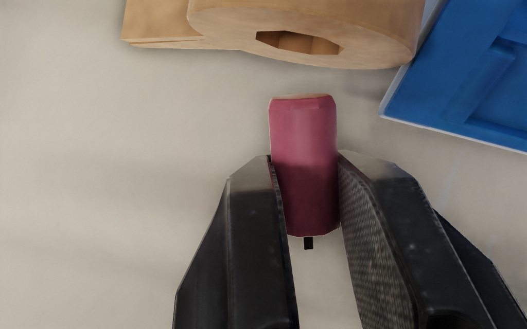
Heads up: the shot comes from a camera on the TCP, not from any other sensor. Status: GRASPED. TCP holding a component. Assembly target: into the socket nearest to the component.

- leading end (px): (300, 95)
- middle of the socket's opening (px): (298, 43)
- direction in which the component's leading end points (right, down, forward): [-0.07, -0.97, -0.21]
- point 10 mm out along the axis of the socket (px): (289, 97)
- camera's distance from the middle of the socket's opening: 9.3 cm
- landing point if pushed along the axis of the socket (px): (308, 52)
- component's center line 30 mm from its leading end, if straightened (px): (273, 245)

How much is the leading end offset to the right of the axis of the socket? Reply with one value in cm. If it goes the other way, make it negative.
+0.2

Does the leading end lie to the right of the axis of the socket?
yes

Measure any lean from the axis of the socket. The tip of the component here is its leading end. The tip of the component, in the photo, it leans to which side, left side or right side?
left

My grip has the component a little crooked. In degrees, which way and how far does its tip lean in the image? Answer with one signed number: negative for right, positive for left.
13°

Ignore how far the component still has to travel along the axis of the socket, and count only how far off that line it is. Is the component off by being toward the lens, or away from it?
Away from the lens, 7 mm.

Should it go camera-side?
Yes.

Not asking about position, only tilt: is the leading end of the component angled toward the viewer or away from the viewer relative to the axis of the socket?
toward

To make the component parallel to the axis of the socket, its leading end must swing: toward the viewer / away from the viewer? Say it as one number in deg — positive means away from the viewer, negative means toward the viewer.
+11
